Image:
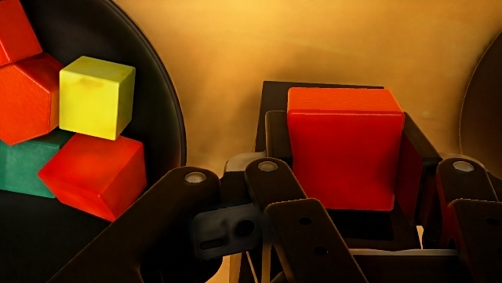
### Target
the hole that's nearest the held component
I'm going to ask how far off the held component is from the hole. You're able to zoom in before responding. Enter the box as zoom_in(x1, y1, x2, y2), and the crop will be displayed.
zoom_in(240, 60, 450, 270)
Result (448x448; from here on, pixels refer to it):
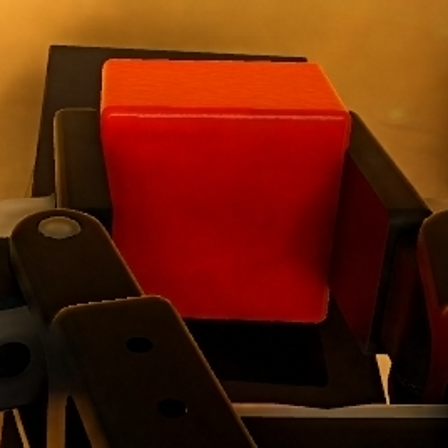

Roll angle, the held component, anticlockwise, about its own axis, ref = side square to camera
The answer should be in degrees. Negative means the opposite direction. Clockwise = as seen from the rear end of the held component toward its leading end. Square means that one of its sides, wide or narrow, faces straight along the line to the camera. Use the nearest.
6

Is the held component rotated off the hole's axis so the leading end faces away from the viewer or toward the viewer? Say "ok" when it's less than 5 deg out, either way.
toward

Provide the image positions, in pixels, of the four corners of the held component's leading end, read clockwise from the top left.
x=98, y=244, x=300, y=250, x=326, y=326, x=96, y=317

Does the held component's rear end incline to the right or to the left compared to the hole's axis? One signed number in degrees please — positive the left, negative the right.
5

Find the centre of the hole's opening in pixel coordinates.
x=196, y=308

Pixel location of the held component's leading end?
x=204, y=282

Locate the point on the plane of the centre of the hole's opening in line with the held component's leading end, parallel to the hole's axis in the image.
x=199, y=309

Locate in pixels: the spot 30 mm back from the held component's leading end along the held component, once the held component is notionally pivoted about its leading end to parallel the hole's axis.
x=227, y=142

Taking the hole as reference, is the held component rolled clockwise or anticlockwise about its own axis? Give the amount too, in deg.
0 deg

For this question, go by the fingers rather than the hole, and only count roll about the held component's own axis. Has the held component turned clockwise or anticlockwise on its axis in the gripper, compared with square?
clockwise

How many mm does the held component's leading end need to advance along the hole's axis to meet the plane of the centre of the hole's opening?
6.8 mm

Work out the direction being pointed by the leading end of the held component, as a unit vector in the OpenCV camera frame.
[0.01, 0.92, 0.40]
